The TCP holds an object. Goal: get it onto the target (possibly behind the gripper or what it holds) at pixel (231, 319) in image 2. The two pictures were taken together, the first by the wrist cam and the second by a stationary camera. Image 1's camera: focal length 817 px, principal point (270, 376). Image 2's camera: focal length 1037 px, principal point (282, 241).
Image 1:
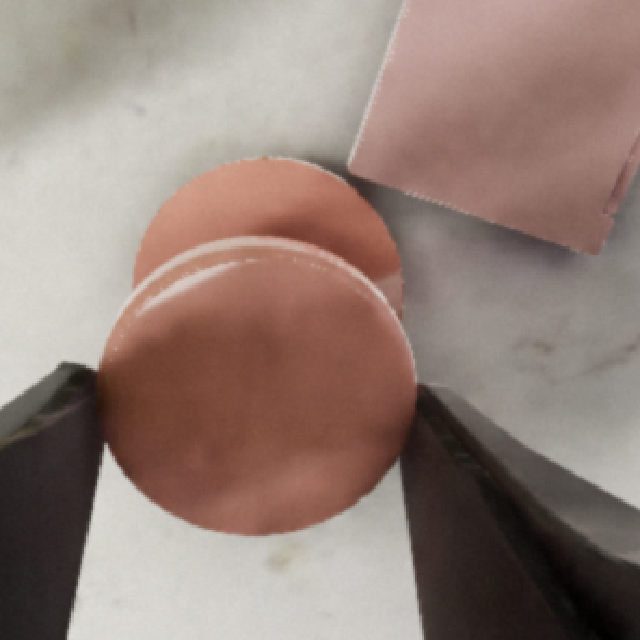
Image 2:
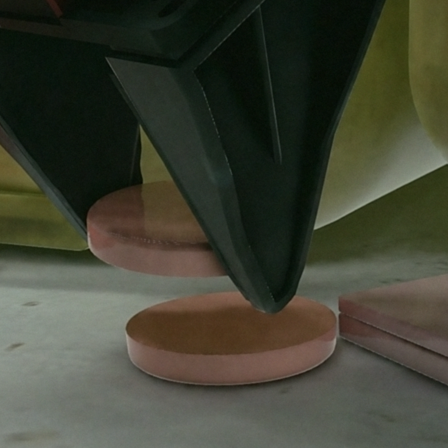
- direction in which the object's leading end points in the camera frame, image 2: [-0.01, 0.94, 0.33]
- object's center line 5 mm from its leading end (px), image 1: (257, 398)
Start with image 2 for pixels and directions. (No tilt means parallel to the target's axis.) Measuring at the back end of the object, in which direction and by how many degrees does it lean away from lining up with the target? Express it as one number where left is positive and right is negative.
-2°
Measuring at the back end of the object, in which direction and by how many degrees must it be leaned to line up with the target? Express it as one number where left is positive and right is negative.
+2°
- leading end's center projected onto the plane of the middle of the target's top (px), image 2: (204, 329)
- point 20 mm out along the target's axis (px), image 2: (228, 247)
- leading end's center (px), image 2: (200, 237)
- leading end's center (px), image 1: (256, 386)
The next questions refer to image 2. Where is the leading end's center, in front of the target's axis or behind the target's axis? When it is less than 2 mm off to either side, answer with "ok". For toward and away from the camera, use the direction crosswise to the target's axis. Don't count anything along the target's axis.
in front
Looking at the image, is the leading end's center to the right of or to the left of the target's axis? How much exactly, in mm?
7.2 mm left
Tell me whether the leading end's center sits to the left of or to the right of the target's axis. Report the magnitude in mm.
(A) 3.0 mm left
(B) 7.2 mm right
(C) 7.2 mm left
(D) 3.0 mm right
C
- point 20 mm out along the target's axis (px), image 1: (259, 326)
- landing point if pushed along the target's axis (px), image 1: (266, 344)
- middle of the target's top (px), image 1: (266, 298)
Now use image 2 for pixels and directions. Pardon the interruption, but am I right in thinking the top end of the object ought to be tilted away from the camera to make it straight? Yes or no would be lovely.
Yes
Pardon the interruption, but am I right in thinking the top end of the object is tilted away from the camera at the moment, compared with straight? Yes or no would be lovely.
No
